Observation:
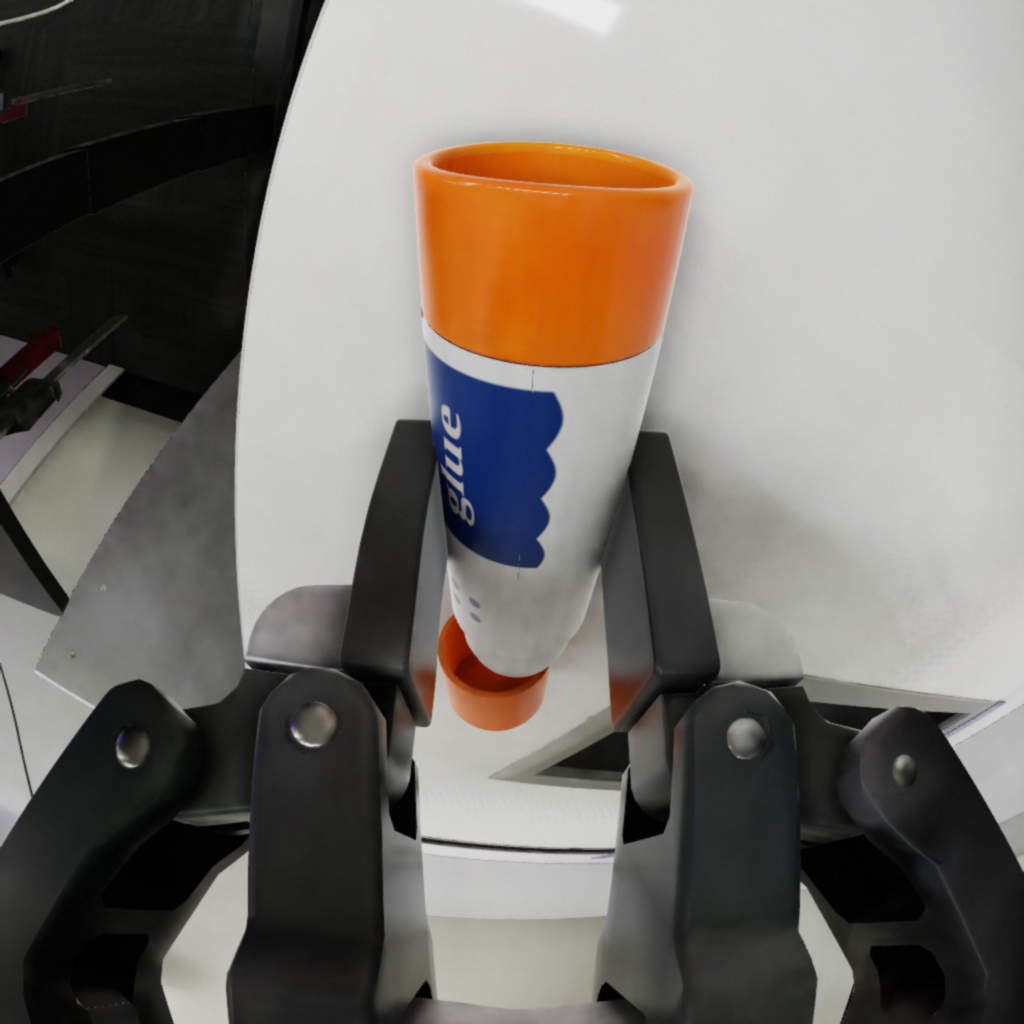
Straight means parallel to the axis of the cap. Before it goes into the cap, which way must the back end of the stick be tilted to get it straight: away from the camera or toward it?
The back end must be tilted 4° away from the camera.
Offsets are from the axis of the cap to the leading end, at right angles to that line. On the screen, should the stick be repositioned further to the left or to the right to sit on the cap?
It should be repositioned further to the left.
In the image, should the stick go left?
Yes
